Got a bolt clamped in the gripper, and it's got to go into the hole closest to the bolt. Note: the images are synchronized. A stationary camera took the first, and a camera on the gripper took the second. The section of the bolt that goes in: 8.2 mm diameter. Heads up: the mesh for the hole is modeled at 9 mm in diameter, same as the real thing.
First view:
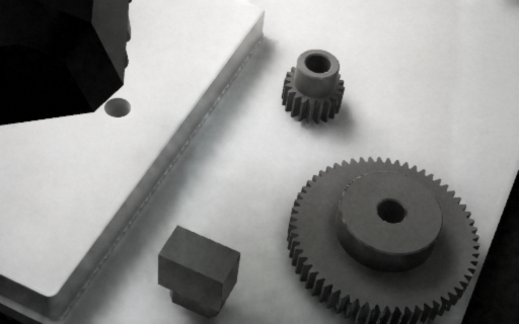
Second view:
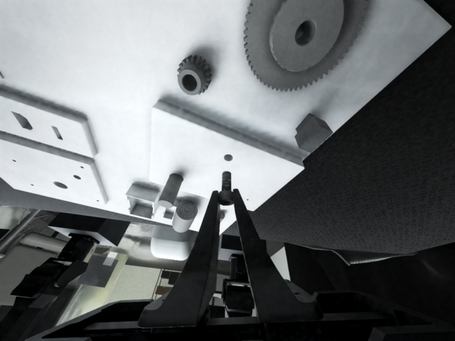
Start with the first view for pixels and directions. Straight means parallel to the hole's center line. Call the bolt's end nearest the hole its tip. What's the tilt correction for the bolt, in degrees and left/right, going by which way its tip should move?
7.7° left

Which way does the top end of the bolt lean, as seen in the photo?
Left

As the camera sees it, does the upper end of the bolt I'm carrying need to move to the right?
Yes
